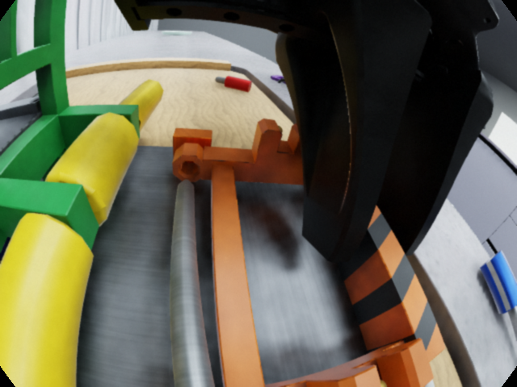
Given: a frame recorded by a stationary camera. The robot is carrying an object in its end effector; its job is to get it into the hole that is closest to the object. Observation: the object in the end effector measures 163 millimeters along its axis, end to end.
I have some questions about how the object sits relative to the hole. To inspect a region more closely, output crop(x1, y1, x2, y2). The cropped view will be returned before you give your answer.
crop(160, 140, 260, 240)
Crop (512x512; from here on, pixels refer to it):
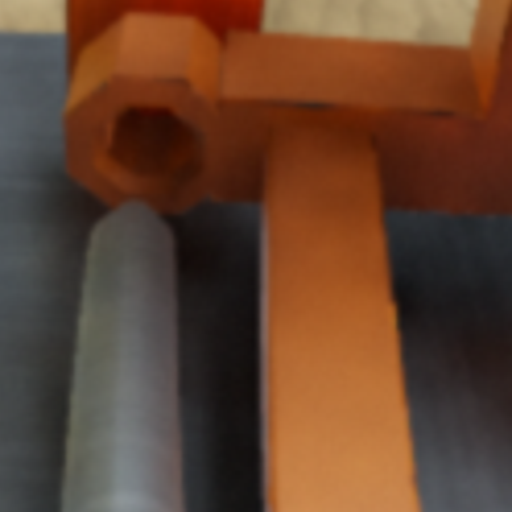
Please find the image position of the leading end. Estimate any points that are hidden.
[134, 214]
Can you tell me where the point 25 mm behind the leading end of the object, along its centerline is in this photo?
[124, 422]
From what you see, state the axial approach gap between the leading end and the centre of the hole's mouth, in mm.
5 mm
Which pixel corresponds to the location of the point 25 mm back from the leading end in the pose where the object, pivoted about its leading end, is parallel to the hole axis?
[102, 499]
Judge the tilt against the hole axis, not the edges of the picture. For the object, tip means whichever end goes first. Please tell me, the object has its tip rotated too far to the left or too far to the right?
Too far to the left.
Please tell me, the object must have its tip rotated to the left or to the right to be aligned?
To the right.
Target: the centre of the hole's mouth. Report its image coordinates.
[148, 149]
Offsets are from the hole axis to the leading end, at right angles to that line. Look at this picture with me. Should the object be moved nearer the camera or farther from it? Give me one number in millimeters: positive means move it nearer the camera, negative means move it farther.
+2 mm
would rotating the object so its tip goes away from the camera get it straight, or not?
no
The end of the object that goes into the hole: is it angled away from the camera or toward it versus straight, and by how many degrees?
Away from the camera, 15°
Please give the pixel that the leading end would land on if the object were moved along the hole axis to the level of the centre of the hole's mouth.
[140, 172]
